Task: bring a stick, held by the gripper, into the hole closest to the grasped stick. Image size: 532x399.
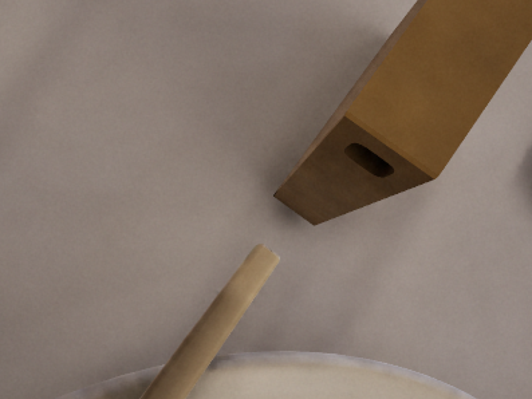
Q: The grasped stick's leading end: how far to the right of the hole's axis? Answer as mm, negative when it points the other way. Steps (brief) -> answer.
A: Leading end at (267, 252), hole at (368, 160)
Gap along the axis ≈ 17.0 mm
Pushed straight in, it lands at (341, 149)
Its miss has a component of 28.2 px left
Scale that way ≈ 7.72 px/mm
Offset = 28.2 / 7.72 = 3.7 mm
So: -3.7

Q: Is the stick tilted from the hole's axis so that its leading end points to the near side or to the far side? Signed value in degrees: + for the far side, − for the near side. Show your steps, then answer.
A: If it were straight, the stick would be seen about 85° from end-on
It's seen about 77° from end-on
Its rear end leans 85 - 77 = 8° to the near side, so its leading end points to the far side
So: +8

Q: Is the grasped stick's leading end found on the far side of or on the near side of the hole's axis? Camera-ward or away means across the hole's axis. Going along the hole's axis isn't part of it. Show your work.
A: Leading end at (267, 252), hole at (368, 160)
Gap along the axis ≈ 17.0 mm
Pushed straight in, it lands at (341, 149)
Its miss has a component of 5.5 px to the far side
Scale that way ≈ 2.37 px/mm
Offset = 5.5 / 2.37 = 2.3 mm
So: Far side

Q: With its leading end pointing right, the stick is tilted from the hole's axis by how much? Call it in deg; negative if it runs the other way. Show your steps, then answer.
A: Leading end at (267, 252)
10 mm back along its center line: (221, 315)
If it were straight, that would be at (221, 315)
The difference has a component of 0.3 px right
At about 8.03 px/mm, that's 0.3 / 8.03 = 0.0 mm
Its rear end leans asin(0.0 / 10) = 0° that way
So: 0
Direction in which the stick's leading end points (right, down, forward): [0.59, -0.76, 0.28]
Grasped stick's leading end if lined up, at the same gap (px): (292, 268)
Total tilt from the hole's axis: 8°
